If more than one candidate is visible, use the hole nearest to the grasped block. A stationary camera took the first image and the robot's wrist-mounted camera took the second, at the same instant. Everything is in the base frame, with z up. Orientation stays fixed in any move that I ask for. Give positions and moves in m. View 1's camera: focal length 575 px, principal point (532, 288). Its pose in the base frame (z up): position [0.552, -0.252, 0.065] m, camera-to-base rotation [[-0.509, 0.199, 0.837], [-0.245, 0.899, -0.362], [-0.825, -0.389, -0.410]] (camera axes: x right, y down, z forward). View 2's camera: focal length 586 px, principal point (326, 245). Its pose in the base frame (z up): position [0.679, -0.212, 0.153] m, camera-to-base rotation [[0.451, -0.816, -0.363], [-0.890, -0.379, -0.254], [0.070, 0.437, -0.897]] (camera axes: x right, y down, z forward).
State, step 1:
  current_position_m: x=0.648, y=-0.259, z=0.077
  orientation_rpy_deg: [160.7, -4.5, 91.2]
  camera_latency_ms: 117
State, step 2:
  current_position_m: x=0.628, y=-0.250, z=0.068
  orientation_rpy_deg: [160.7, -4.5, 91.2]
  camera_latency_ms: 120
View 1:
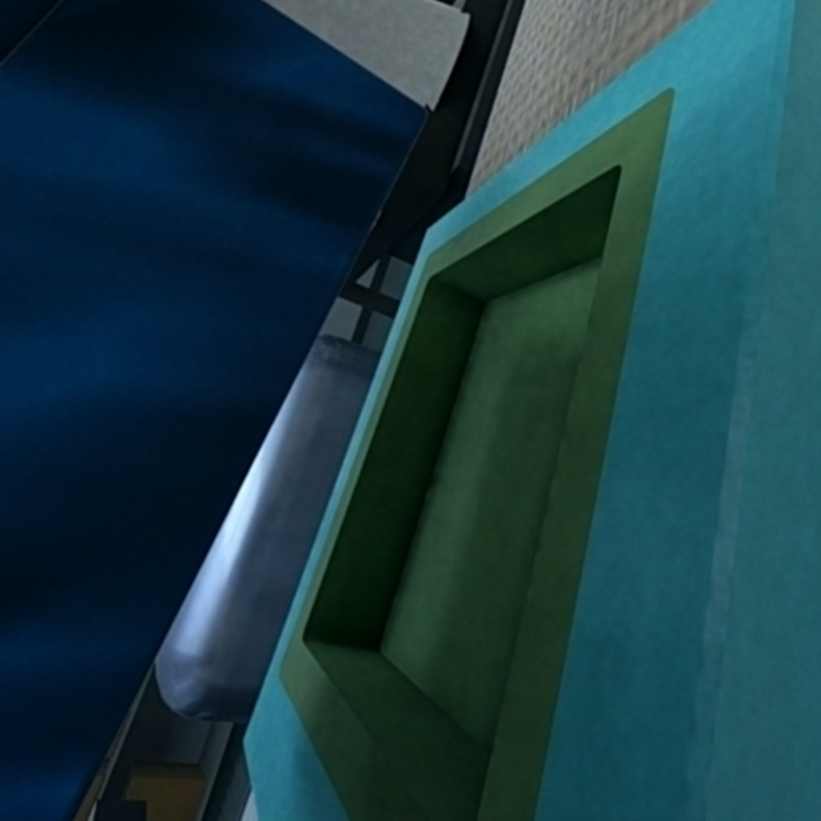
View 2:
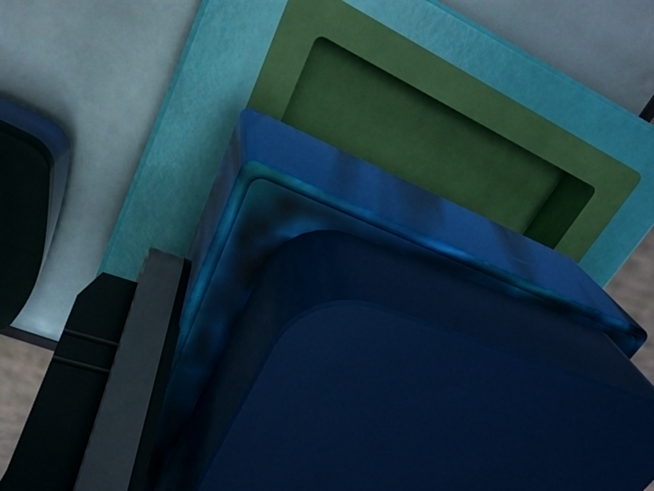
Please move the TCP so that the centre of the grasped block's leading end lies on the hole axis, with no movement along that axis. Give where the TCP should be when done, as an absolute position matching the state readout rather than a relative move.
x=0.637, y=-0.260, z=0.068
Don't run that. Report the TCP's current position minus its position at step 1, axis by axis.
x=-0.020, y=0.009, z=-0.009
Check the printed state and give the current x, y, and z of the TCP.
x=0.628, y=-0.250, z=0.068
